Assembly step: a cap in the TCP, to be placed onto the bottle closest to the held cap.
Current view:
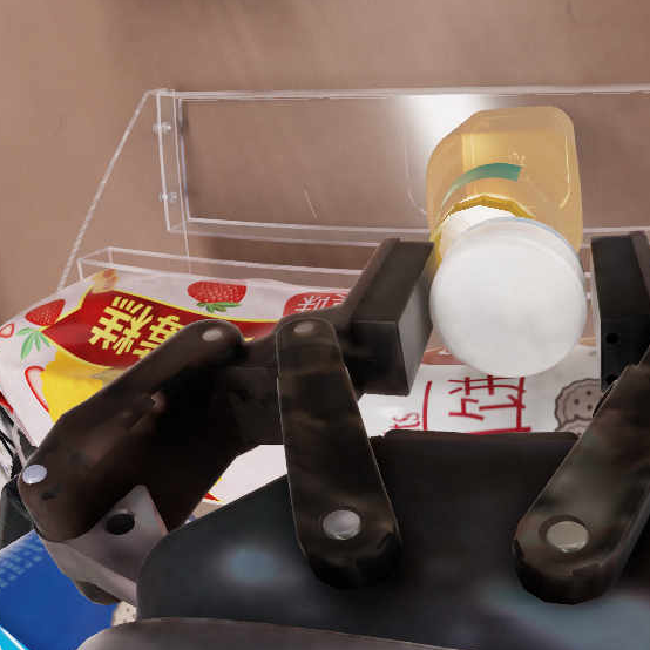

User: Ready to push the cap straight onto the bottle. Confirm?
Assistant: Not yet. Shift the cap 0.009 m left and 0.001 m toward the camera. Then guide it straight on.
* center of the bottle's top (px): [484, 263]
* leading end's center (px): [511, 286]
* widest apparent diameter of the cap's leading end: 147 px
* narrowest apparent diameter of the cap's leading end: 133 px
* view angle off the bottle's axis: 20°
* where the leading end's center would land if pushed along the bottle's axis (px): [514, 275]
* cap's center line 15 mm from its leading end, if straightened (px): [507, 308]
